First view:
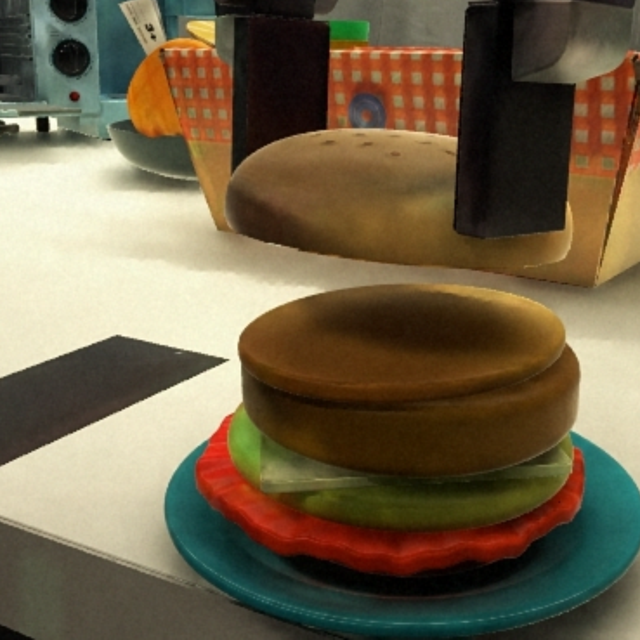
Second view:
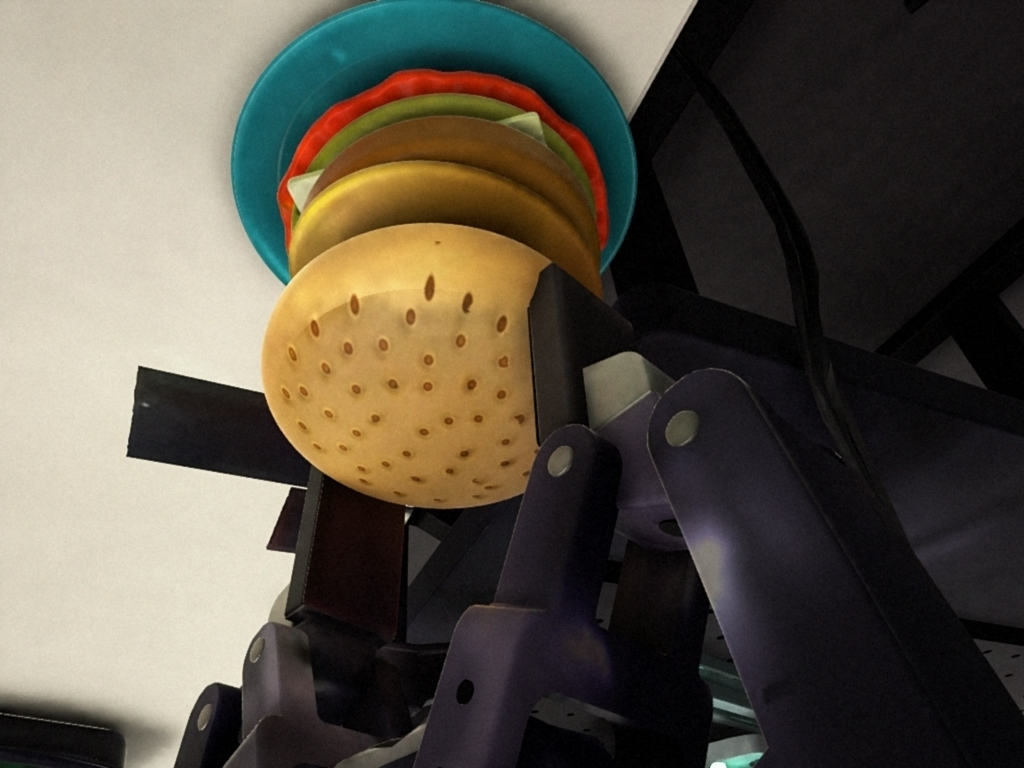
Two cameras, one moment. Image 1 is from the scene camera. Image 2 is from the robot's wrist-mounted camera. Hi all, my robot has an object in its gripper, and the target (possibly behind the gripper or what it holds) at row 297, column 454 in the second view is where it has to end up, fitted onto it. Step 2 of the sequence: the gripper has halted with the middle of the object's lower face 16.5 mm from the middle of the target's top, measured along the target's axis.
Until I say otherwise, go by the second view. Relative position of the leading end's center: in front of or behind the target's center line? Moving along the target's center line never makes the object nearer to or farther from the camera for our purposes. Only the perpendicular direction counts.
Behind
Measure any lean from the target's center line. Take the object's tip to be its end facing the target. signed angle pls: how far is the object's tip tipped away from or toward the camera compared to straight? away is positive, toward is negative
+4°
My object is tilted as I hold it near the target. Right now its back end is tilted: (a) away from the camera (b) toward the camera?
b
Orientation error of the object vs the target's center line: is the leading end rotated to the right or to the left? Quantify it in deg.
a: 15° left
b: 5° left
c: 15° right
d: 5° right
d
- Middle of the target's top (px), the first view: [408, 323]
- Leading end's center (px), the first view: [395, 239]
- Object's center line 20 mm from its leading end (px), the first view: [405, 139]
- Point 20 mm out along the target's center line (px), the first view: [410, 225]
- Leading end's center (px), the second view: [440, 362]
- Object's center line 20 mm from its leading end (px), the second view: [432, 434]
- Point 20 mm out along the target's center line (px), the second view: [456, 363]
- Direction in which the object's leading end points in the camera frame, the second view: [0.00, -0.69, 0.72]
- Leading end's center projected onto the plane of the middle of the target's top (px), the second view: [439, 308]
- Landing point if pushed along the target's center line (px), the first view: [394, 317]
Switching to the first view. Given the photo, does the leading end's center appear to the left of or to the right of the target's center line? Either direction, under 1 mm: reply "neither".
Left
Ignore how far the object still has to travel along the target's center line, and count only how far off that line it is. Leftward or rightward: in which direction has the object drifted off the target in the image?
Leftward
